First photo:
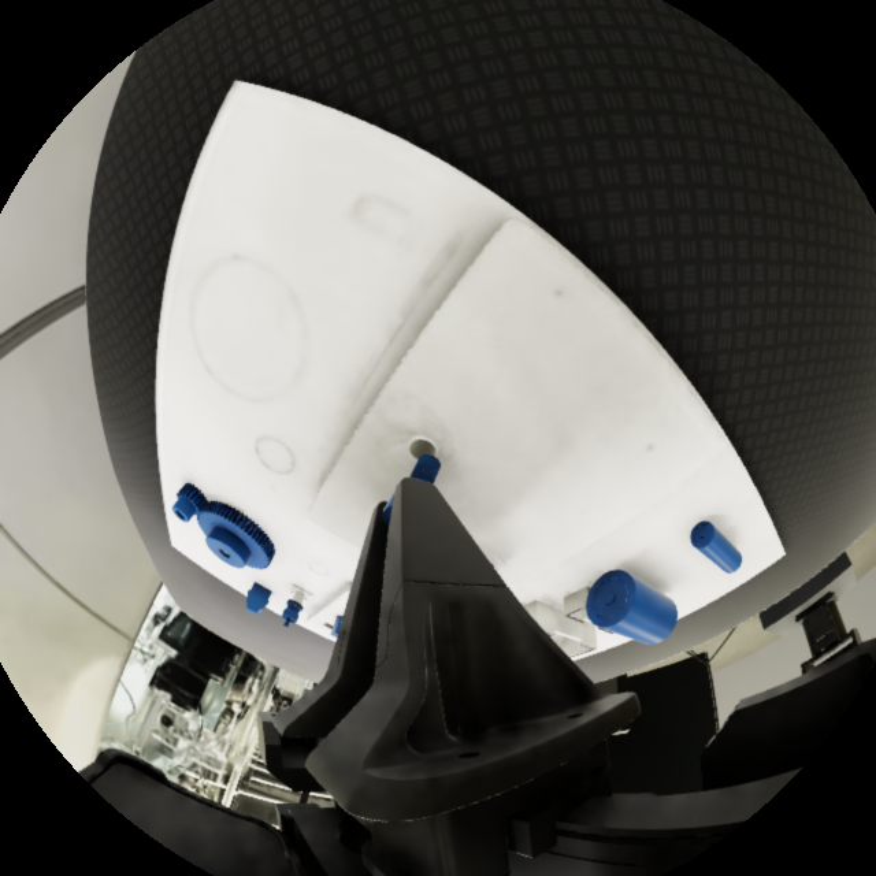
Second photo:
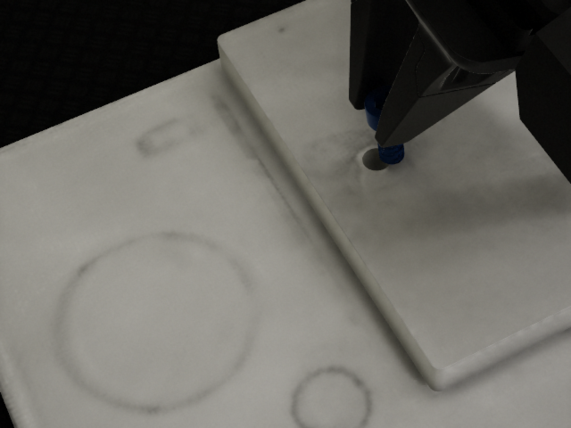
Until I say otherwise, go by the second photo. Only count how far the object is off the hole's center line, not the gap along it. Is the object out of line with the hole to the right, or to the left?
right
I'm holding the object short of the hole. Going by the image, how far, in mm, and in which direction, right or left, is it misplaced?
4.8 mm, right
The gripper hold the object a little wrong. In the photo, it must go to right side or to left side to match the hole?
Left side
